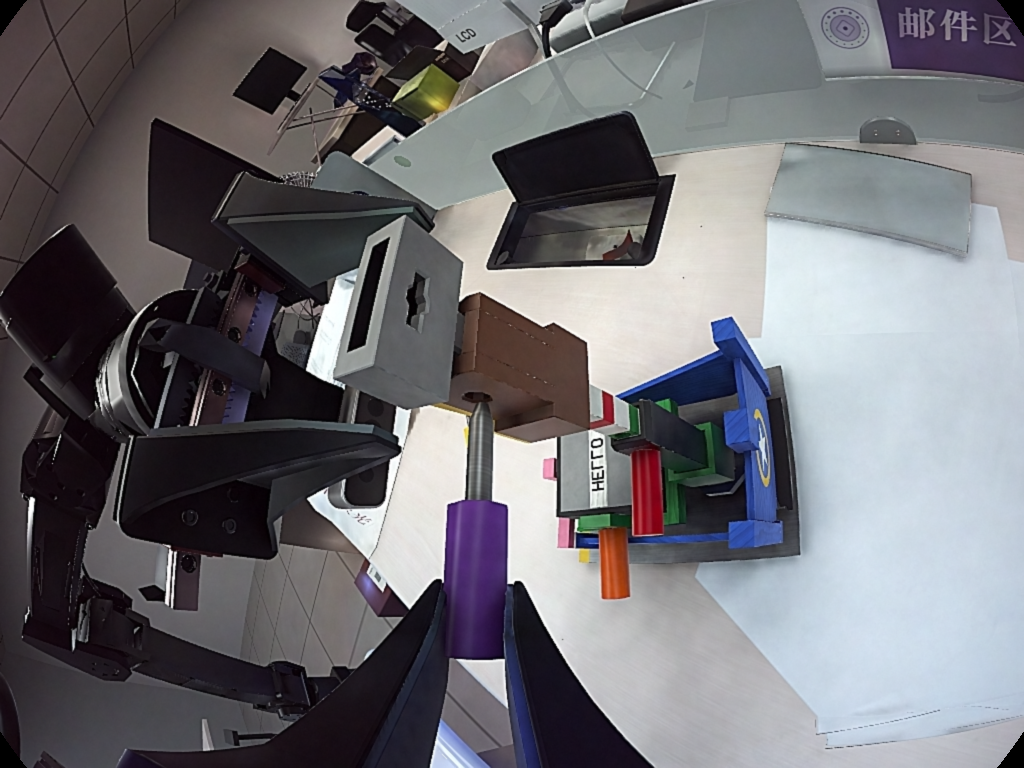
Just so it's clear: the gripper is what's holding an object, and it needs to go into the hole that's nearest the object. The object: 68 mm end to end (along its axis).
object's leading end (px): (482, 404)
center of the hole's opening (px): (476, 397)
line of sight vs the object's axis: 61.5°
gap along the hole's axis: 3 mm
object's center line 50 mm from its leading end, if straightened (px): (472, 584)
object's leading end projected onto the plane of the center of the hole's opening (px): (482, 395)
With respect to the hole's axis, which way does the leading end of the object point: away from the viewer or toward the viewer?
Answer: away
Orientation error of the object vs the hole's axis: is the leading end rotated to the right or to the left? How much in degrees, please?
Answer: left, 0.9°
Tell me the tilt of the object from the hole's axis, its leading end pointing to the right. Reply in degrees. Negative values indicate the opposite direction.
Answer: -0.9
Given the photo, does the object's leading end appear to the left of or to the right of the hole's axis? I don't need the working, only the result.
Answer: right
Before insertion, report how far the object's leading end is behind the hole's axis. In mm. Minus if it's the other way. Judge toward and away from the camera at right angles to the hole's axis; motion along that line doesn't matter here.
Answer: -2
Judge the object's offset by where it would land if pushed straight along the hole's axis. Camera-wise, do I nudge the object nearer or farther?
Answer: farther
